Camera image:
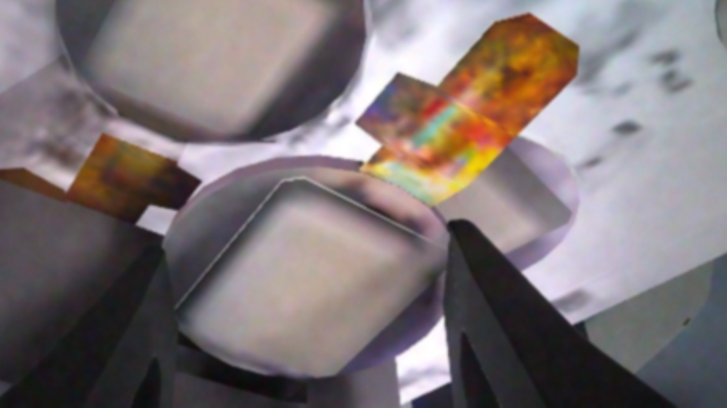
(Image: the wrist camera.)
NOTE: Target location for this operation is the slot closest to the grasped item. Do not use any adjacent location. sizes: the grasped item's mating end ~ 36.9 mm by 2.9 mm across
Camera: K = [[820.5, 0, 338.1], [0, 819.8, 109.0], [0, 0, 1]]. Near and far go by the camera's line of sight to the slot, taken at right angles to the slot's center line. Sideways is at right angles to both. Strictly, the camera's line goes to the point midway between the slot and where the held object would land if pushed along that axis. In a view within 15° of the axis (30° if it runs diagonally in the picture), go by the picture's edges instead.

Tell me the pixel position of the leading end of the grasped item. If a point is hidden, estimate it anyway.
(235, 360)
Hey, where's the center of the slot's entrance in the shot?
(203, 365)
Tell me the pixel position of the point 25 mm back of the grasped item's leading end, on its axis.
(324, 262)
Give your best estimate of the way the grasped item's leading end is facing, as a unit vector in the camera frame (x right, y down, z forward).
[-0.55, 0.68, 0.48]
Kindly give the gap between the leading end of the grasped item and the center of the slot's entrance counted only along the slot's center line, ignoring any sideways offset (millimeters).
5.9
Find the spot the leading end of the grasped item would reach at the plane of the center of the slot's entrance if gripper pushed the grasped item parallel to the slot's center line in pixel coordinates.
(216, 377)
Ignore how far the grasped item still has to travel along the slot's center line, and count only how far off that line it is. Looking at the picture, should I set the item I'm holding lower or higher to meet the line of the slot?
higher
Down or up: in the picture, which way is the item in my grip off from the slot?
down
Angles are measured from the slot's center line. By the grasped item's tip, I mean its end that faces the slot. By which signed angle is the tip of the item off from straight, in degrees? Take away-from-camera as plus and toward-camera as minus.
-3°
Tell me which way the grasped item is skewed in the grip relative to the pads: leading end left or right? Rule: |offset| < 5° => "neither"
left
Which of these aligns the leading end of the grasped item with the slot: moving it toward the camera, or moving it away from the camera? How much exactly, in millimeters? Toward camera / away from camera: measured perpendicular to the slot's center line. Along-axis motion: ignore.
0.4 mm toward
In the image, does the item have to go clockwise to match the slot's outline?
No.
